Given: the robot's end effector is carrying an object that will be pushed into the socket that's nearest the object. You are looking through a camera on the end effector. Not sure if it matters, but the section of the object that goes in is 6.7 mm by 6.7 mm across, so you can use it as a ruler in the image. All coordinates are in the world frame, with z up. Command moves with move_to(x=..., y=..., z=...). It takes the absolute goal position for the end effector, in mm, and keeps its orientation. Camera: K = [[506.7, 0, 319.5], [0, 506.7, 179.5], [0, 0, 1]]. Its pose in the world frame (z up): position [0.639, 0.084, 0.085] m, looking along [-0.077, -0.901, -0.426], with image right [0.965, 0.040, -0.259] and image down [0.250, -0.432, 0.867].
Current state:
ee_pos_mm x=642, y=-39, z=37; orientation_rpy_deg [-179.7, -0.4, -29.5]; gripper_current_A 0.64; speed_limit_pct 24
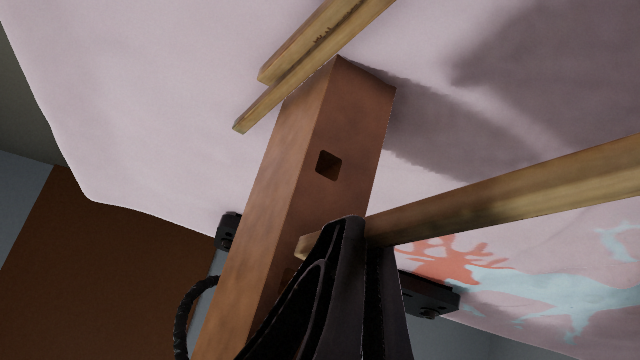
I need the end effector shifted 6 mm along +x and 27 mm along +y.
move_to(x=648, y=-12, z=37)

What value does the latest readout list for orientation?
[-179.7, -0.4, -29.5]
